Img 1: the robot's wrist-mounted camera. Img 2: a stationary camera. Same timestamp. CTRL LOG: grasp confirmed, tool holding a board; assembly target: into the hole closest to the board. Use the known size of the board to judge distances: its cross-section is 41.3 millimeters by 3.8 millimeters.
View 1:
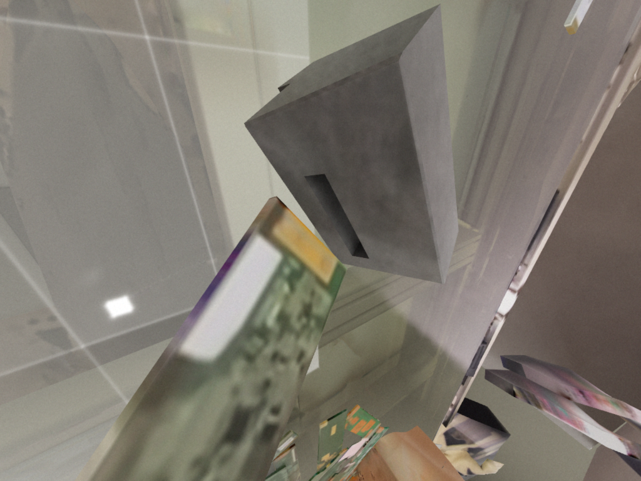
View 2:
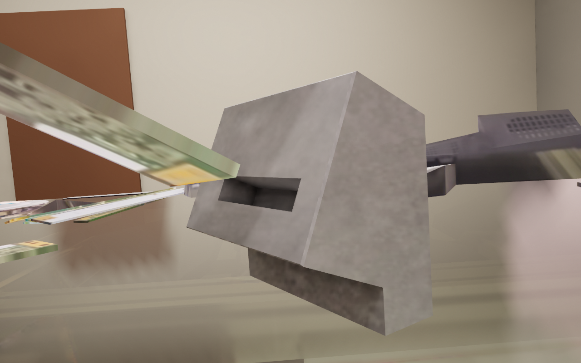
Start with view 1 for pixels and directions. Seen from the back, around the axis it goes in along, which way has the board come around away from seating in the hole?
Counterclockwise

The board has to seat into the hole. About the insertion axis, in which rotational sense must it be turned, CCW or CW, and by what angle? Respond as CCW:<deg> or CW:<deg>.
CW:7.4

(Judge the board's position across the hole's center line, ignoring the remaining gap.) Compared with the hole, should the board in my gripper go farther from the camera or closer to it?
It should go farther from the camera.

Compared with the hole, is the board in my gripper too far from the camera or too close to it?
It's too close to the camera.

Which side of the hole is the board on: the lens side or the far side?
the lens side

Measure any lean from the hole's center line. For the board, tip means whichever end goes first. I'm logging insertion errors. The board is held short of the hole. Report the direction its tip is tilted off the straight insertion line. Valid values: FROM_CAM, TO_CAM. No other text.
FROM_CAM

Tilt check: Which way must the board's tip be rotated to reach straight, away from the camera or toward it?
The tip must be rotated 1.9° toward the camera.

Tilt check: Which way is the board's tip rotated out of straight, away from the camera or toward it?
The tip is rotated 1.9° away from the camera.

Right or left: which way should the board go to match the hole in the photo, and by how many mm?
Right, 5.8 mm

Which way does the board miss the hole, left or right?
left

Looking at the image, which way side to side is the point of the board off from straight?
Left

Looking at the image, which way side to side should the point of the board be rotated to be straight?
Right
